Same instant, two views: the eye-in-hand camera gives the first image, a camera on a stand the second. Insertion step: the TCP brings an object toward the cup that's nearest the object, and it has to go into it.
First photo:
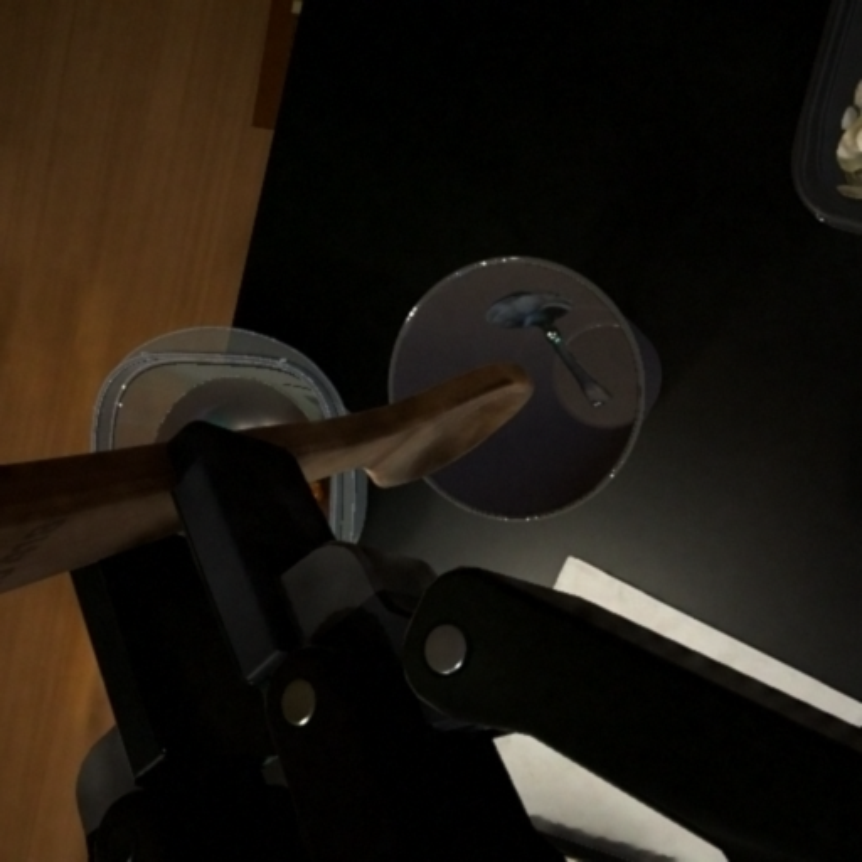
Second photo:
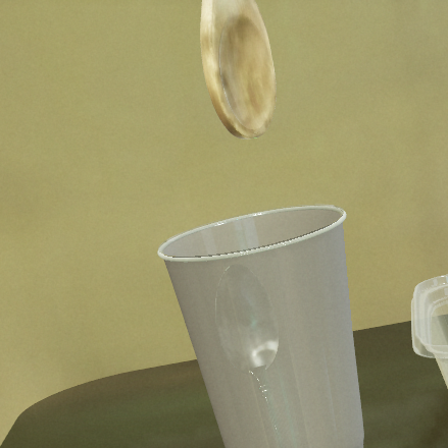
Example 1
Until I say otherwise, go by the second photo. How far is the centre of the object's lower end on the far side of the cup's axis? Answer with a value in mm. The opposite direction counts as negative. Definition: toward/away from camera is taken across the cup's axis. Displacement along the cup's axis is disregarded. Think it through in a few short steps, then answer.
The second photo: leading end at (252, 138), cup at (251, 230)
The first photo: leading end at (492, 419), cup at (509, 390)
Let g be the gap along the axis, d the offset away from the second photo's camera, and s the offset to the right in the second photo
s ≈ 10.1 mm
In the second photo it looks 45.2 mm out along the axis: 0.98 g + 0.19 d = 45.2
In the first photo it looks 8.2 mm across the axis (down is positive): -0.95 d + 0.32 s = 8.2
Solving: g = 47.1 mm, d = -5.2 mm
So: -5.2

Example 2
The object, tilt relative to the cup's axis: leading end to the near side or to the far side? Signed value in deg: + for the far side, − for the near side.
-1
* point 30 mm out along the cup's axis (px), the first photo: (482, 394)
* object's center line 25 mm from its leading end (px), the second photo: (244, 89)
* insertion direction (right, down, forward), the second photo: [0.20, 0.96, 0.21]
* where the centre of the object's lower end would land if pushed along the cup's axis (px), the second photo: (270, 228)
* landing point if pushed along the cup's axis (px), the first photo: (533, 409)
